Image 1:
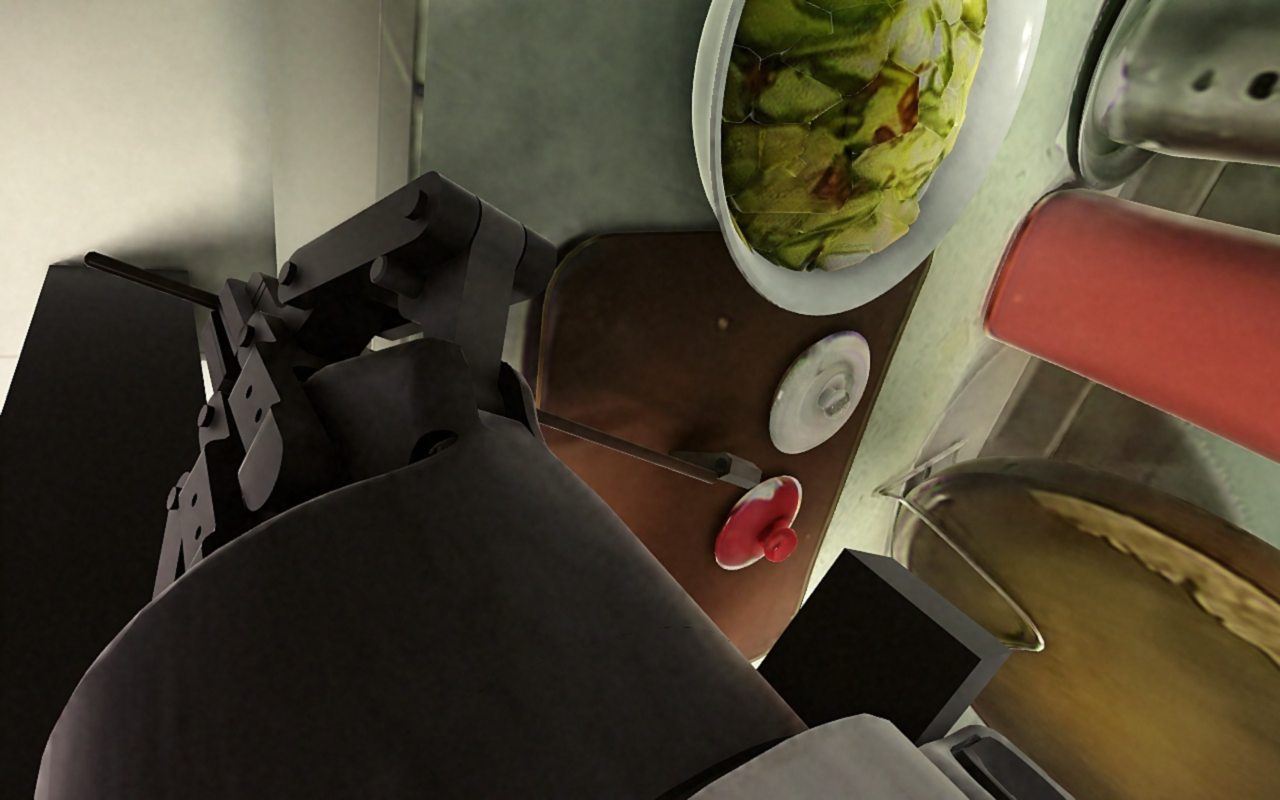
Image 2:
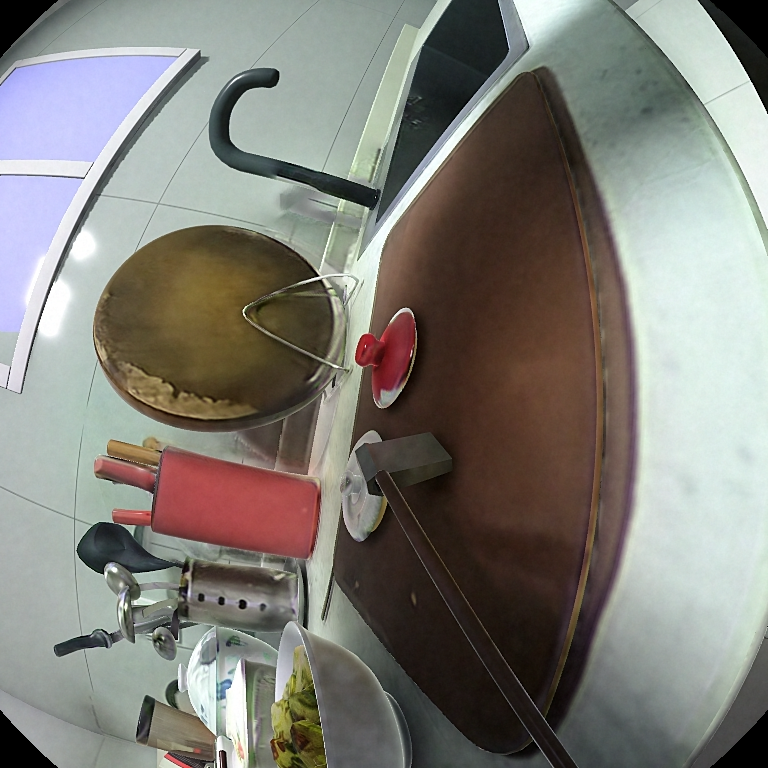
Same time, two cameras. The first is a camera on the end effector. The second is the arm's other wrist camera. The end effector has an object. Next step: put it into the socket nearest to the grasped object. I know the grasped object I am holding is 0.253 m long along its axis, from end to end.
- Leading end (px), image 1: (714, 478)
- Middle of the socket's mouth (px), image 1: (721, 464)
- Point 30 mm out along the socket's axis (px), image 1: (687, 451)
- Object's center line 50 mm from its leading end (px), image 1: (650, 455)
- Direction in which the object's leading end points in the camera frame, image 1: [0.68, 0.30, 0.67]
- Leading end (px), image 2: (380, 473)
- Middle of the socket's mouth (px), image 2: (380, 485)
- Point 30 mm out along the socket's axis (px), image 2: (398, 526)
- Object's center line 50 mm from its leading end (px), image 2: (423, 549)
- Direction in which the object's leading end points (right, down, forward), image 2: [-0.30, -0.31, 0.90]
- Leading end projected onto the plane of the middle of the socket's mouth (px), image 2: (379, 471)
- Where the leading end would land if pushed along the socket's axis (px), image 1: (716, 479)
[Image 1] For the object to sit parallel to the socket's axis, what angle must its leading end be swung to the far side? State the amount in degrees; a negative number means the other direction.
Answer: 3
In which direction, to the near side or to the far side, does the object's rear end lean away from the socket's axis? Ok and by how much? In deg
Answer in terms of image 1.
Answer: Far side, 3°
